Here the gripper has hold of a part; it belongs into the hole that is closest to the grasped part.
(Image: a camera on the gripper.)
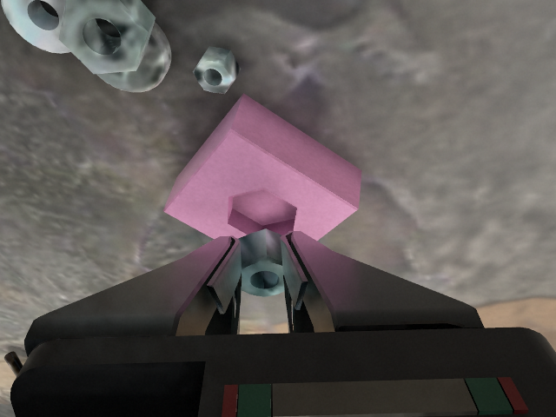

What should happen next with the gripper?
Swing the part's rear end 11° left and 3° to the far side, pivoting on its leading end. Shift the part 2.9 mm left. Then push it straight in.
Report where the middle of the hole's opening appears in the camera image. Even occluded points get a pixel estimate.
x=261, y=216
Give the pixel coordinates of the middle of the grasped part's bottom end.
x=263, y=248
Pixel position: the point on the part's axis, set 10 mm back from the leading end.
x=264, y=277
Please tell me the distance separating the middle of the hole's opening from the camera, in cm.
16.3 cm
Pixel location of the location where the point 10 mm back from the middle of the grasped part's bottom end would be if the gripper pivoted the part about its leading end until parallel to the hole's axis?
x=257, y=276
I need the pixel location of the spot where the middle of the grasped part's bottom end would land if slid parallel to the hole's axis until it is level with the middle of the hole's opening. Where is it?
x=270, y=218
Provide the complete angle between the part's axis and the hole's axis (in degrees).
11
